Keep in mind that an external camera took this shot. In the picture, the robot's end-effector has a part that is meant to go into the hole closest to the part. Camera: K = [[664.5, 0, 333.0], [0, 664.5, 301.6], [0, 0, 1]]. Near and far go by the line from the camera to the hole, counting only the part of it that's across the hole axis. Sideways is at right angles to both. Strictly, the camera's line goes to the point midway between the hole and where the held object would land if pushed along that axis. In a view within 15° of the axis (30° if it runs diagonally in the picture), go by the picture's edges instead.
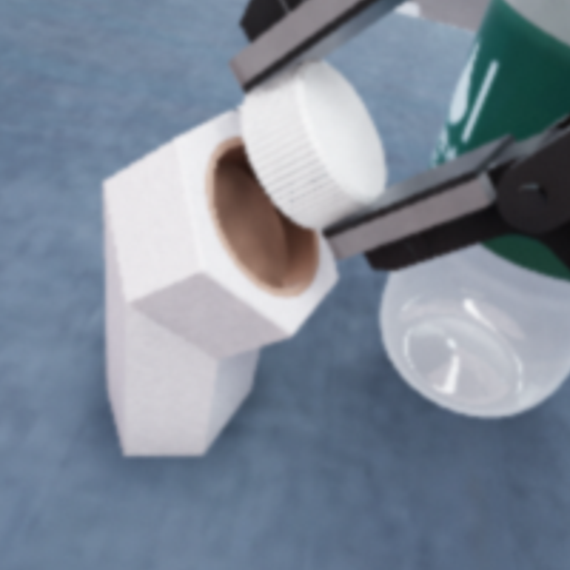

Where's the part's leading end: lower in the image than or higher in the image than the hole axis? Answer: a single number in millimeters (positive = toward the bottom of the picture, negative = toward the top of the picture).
-8.6
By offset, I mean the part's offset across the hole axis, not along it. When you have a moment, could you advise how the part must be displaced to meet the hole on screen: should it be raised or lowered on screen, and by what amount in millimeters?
Lowered, 8.6 mm
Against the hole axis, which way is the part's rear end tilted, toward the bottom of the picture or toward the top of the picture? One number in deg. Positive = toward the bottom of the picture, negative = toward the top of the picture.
-1
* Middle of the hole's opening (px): (267, 216)
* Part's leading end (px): (291, 159)
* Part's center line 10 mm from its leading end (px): (331, 138)
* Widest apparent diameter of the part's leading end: 154 px
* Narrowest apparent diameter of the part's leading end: 71 px
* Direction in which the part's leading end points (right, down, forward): [-0.81, 0.31, 0.49]
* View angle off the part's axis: 62°
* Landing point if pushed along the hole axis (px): (249, 180)
